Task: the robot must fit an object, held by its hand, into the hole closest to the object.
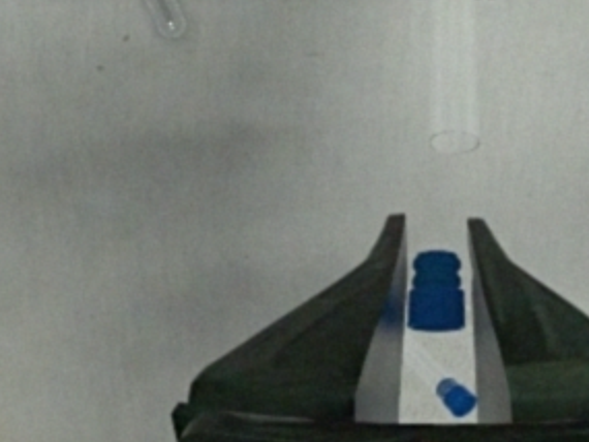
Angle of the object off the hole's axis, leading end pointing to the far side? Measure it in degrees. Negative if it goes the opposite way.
-1.7

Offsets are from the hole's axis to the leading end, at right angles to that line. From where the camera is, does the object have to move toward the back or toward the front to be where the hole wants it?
front
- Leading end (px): x=436, y=255
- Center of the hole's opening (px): x=454, y=143
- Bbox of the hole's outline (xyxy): [430, 132, 478, 153]
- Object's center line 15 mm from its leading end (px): x=436, y=320
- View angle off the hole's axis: 63.7°
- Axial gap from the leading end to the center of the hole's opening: 26.4 mm
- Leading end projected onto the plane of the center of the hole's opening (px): x=438, y=151
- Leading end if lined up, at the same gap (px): x=454, y=249
